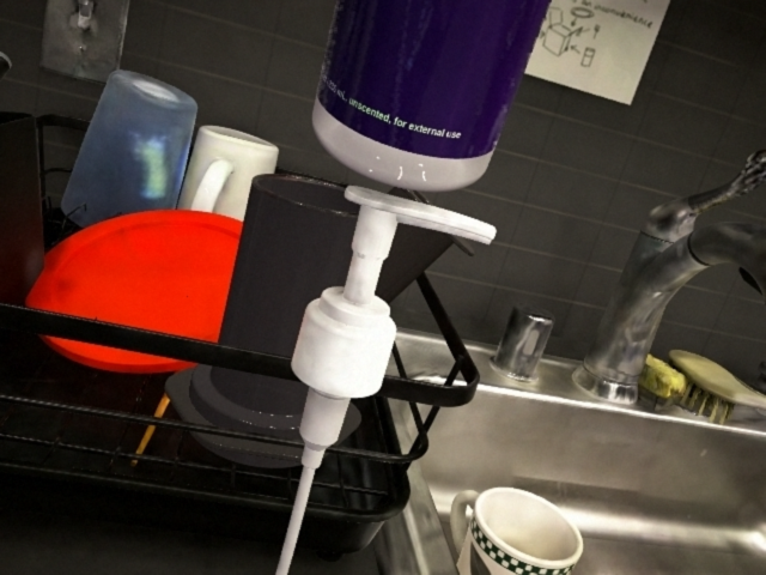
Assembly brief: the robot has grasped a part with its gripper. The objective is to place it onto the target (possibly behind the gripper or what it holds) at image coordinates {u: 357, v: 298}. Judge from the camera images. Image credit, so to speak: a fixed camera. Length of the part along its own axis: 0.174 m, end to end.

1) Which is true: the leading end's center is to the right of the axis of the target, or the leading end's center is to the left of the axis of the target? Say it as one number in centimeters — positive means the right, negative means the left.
0.0
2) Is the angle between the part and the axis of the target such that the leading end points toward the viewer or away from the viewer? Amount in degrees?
17.1° away
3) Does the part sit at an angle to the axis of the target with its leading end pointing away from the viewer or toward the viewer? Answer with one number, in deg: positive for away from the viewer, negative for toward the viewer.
17.1
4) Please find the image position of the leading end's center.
(396, 151)
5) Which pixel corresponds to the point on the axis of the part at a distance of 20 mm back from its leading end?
(418, 79)
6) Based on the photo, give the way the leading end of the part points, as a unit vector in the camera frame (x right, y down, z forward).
[-0.25, 0.78, 0.58]
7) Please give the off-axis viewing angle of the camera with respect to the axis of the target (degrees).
70.2
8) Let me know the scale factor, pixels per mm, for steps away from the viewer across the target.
1.2
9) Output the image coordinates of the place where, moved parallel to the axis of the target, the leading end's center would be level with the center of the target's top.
(356, 298)
